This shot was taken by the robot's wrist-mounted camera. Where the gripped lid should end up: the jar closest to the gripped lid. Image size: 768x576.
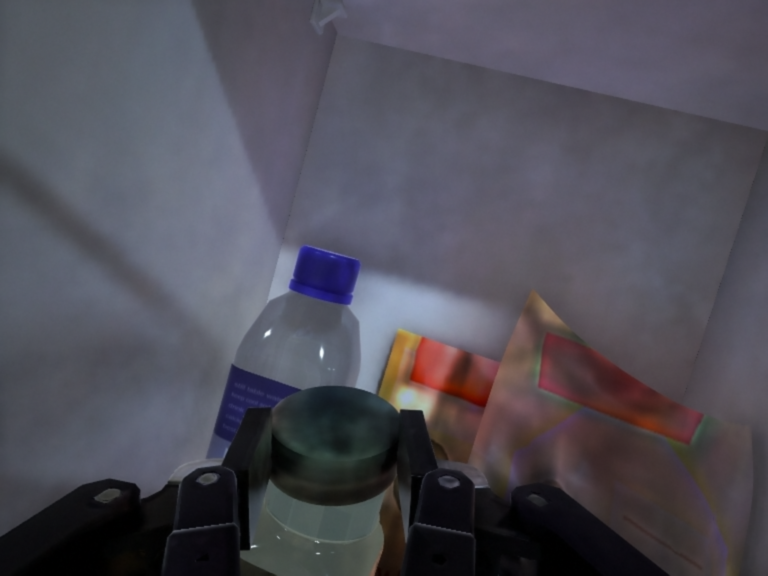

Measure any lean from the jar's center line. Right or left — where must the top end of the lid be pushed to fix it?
It must be pushed to the right.
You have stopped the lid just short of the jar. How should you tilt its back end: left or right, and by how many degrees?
Right, 9°
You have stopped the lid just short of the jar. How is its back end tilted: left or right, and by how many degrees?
Left, 9°
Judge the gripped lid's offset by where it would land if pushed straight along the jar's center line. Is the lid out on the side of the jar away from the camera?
No
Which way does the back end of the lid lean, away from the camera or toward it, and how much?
Toward the camera, 13 degrees.
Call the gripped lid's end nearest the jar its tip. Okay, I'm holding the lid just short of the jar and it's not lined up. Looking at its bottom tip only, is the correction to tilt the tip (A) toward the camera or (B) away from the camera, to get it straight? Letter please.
A
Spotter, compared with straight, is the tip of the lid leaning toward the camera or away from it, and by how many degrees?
Away from the camera, 13°
